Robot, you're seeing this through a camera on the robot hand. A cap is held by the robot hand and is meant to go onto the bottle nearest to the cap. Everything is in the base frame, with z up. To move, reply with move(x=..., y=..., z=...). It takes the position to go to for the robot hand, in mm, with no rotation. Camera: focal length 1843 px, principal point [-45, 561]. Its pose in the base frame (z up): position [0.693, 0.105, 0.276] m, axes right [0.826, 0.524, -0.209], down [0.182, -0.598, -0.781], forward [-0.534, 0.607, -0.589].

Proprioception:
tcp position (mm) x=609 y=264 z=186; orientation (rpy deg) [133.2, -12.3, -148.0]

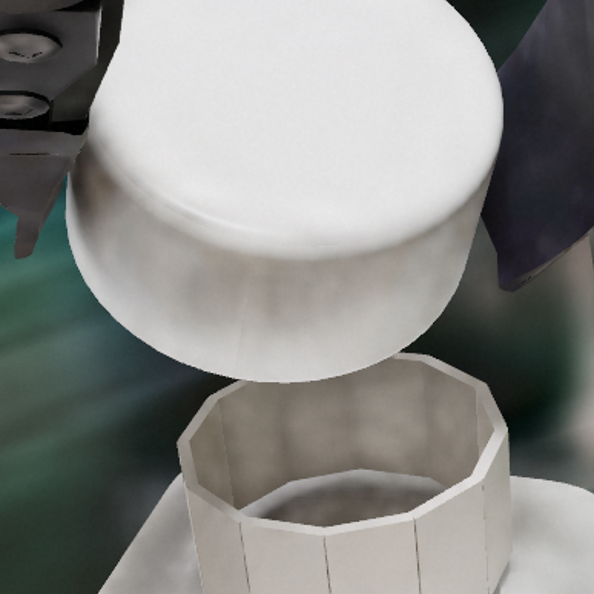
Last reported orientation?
[133.2, -12.3, -148.0]
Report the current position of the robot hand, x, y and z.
x=609 y=264 z=186
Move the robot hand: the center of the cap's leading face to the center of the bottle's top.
move(x=614, y=266, z=159)
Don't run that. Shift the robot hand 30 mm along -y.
move(x=609, y=234, z=186)
